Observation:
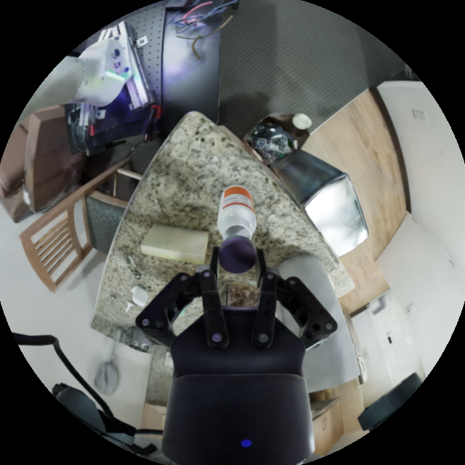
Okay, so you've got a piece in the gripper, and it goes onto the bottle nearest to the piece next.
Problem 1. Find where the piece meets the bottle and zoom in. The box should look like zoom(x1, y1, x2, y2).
zoom(190, 180, 290, 280)
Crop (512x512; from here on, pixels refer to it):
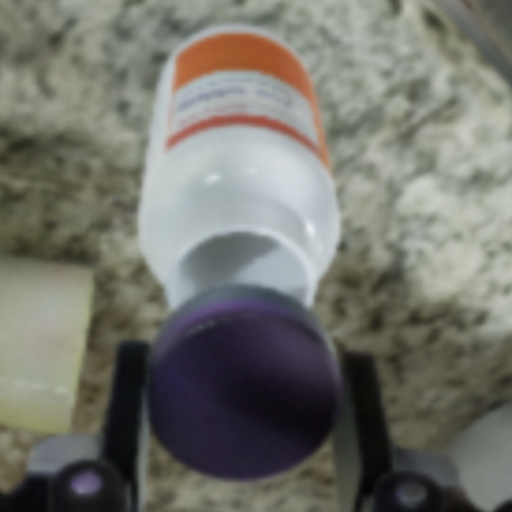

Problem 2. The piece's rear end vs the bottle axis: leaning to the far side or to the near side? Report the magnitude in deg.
near side, 16°

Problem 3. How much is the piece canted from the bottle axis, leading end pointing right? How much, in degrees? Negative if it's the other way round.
-2

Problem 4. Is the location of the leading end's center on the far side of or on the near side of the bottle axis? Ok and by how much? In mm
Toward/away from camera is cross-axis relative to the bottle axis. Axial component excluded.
far side, 4.4 mm

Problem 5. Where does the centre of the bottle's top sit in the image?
x=240, y=288

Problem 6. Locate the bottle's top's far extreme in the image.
x=242, y=344

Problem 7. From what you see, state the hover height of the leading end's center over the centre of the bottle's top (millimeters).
22.0 mm

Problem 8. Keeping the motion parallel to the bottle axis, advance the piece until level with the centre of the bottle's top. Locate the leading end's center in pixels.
x=239, y=303

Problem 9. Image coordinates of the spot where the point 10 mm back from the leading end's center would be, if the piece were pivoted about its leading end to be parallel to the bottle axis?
x=242, y=404
